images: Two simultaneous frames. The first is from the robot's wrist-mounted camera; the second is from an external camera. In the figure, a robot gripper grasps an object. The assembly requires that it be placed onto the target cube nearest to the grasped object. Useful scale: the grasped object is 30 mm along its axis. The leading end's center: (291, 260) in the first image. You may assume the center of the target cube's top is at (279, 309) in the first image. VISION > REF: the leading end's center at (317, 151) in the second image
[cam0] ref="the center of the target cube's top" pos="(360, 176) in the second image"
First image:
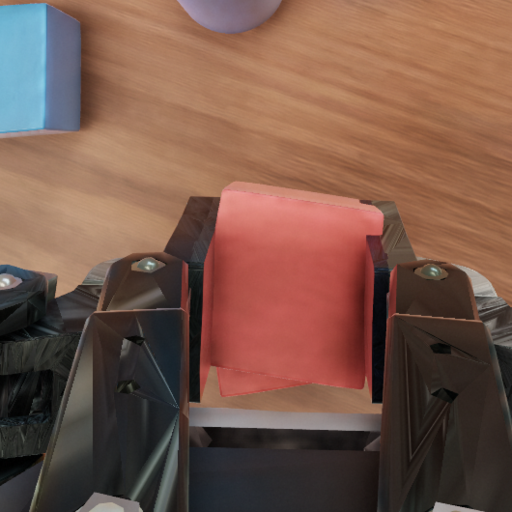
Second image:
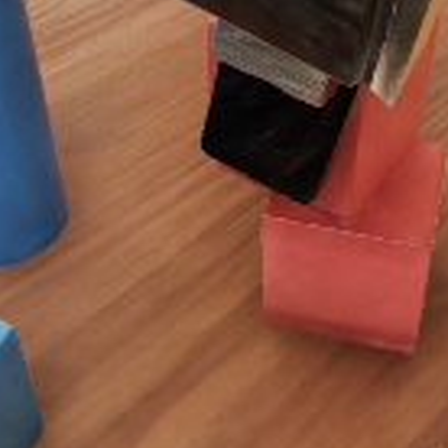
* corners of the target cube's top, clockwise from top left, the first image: (200, 245), (335, 222), (361, 376), (219, 401)
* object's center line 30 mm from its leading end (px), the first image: (290, 289)
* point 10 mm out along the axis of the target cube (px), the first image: (277, 319)
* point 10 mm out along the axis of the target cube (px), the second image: (365, 133)
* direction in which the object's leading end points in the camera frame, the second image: [-0.05, 0.77, 0.64]
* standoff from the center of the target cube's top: 0.7 mm
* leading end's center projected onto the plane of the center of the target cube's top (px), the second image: (316, 154)
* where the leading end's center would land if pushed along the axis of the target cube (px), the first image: (291, 260)

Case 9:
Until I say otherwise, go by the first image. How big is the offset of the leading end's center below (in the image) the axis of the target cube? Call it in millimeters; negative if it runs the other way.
-9.5

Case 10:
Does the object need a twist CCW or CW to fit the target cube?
It needs an 18° twist CCW.

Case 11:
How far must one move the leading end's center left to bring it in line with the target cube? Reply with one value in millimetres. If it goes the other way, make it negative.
2.6

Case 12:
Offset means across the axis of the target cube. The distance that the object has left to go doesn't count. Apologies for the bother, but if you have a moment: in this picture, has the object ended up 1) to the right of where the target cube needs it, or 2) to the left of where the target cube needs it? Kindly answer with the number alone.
1

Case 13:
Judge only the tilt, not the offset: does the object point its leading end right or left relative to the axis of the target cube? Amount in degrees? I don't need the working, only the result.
left, 1°

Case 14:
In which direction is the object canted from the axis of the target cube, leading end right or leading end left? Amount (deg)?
left, 1°

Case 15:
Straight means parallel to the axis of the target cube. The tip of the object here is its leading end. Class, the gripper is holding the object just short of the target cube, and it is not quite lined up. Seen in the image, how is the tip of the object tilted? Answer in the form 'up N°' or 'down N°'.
up 2°

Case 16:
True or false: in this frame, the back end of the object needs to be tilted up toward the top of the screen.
True
